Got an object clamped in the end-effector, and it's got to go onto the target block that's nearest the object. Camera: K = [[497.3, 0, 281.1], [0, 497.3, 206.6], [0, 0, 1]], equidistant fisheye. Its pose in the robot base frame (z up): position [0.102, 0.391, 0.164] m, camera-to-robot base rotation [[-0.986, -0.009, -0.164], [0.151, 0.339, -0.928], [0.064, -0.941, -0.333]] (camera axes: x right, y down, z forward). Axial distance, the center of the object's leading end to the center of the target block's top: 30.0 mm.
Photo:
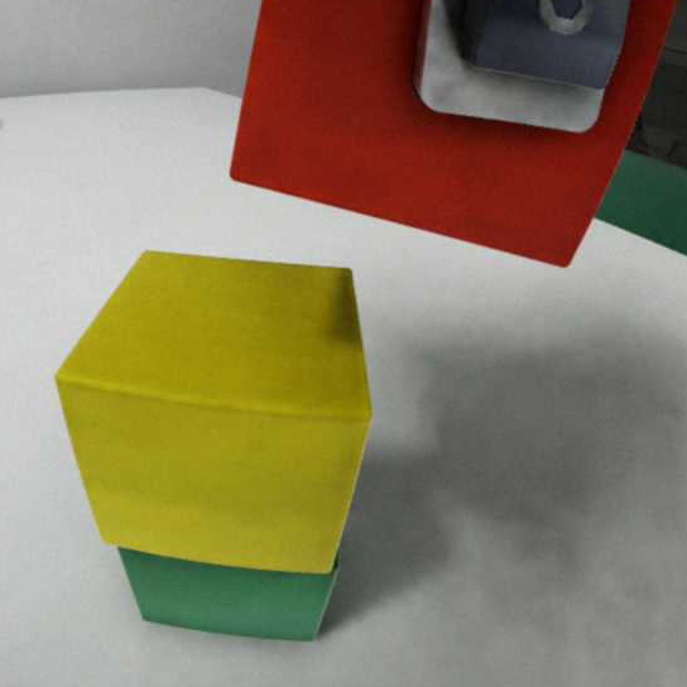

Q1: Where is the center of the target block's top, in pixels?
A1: (229, 313)
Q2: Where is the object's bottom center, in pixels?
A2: (399, 162)
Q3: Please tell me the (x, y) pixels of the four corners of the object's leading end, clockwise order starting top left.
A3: (284, 94), (494, 152), (568, 272), (226, 181)
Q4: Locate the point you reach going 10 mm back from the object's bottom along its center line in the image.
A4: (416, 108)
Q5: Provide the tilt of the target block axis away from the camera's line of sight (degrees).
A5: 58°
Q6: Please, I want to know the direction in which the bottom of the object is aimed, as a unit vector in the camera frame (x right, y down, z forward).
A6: [-0.20, 0.86, 0.46]
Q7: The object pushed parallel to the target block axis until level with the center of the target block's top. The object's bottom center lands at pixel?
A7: (376, 311)
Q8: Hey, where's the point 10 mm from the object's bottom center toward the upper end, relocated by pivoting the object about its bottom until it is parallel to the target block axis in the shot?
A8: (406, 105)
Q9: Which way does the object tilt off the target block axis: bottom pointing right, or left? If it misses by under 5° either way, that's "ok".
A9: left
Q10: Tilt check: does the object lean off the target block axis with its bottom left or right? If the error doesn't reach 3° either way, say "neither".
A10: left
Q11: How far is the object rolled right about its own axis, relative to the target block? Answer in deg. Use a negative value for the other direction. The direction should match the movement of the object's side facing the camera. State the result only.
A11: -5
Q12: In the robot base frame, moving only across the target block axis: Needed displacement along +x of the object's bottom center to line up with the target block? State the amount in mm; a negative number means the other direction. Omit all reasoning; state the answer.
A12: 28.6
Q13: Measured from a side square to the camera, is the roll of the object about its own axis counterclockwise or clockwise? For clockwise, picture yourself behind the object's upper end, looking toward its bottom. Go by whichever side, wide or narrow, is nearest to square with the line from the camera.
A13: counterclockwise
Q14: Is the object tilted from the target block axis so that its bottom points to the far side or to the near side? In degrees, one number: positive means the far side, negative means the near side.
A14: 8
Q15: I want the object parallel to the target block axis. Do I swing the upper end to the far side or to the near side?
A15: far side
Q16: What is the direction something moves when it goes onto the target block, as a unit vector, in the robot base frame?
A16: [0.00, 0.00, -1.00]
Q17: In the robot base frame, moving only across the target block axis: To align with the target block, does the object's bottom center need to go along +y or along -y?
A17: -y
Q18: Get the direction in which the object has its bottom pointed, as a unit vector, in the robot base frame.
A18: [0.12, -0.17, -0.98]
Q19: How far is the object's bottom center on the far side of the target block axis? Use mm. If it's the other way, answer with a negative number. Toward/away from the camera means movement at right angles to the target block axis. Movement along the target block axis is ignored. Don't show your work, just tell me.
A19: 6.1
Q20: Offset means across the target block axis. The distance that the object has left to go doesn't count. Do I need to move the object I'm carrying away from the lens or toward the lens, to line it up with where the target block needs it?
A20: I need to move it toward the lens.
